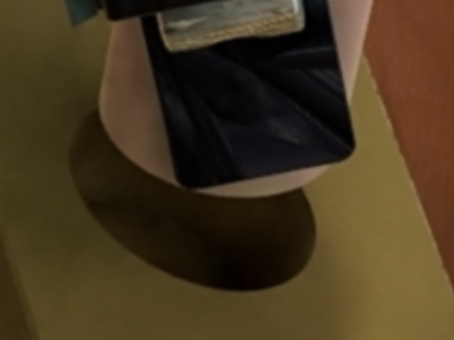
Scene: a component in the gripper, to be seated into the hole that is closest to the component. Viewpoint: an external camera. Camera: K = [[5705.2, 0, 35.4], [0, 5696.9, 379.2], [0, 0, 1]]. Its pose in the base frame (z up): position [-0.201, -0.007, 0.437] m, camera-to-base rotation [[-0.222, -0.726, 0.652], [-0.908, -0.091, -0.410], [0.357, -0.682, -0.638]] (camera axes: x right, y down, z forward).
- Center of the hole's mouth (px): [193, 193]
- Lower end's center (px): [219, 121]
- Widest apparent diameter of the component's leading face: 244 px
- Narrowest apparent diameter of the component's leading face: 148 px
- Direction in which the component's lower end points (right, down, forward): [-0.13, 0.75, 0.65]
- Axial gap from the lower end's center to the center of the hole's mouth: 10.4 mm
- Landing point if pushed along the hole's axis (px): [186, 183]
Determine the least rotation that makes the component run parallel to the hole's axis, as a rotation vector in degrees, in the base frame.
[12, -6, 0]
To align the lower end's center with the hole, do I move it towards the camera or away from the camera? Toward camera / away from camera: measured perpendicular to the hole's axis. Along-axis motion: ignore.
Towards
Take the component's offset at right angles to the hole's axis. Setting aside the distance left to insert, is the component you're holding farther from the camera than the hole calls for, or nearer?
Farther
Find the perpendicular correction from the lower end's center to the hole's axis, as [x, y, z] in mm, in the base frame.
[-1.6, -0.4, 0.0]
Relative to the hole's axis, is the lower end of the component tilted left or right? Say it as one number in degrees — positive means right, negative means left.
13
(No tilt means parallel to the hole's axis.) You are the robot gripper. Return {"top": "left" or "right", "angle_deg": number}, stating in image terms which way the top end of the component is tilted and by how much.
{"top": "left", "angle_deg": 13}
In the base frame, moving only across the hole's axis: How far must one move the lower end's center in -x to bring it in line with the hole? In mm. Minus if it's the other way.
1.6
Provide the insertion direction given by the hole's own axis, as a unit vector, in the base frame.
[0.00, 0.00, -1.00]
